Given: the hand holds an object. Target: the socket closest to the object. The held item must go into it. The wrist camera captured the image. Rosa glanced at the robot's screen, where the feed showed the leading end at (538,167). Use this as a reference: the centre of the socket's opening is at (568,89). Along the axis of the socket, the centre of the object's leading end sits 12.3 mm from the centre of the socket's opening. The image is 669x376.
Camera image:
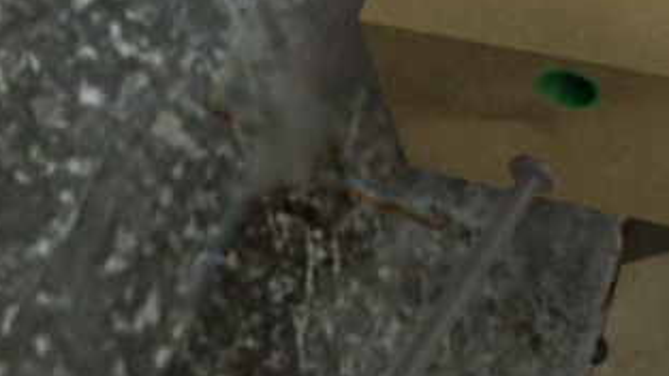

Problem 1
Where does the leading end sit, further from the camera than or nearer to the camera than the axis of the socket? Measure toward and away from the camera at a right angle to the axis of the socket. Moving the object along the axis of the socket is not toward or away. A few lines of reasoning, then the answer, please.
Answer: Leading end at (538,167), socket at (568,89)
Gap along the axis ≈ 12.3 mm
Pushed straight in, it lands at (557,112)
Its miss has a component of 25.5 px further from the camera
Scale that way ≈ 2.86 px/mm
Offset = 25.5 / 2.86 = 8.9 mm
So: Further
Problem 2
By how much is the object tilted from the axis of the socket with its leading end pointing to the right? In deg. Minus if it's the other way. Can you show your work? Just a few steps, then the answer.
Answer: Leading end at (538,167)
30 mm back along its center line: (456,295)
If it were straight, that would be at (488,311)
The difference has a component of 35.0 px to the left
At about 5.7 px/mm, that's 35.0 / 5.7 = 6.1 mm
Its tail end leans asin(6.1 / 30) = 12° that way, so its leading end points to the right
So: 12
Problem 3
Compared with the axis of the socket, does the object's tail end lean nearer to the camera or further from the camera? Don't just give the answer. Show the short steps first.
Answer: If it were straight, the object would be seen about 63° from end-on
It's seen about 62° from end-on
Its tail end leans 63 - 62 = 1° nearer to the camera, so its leading end points further from the camera
So: Nearer
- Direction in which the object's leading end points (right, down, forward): [0.53, -0.79, 0.31]
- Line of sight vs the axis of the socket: 58°
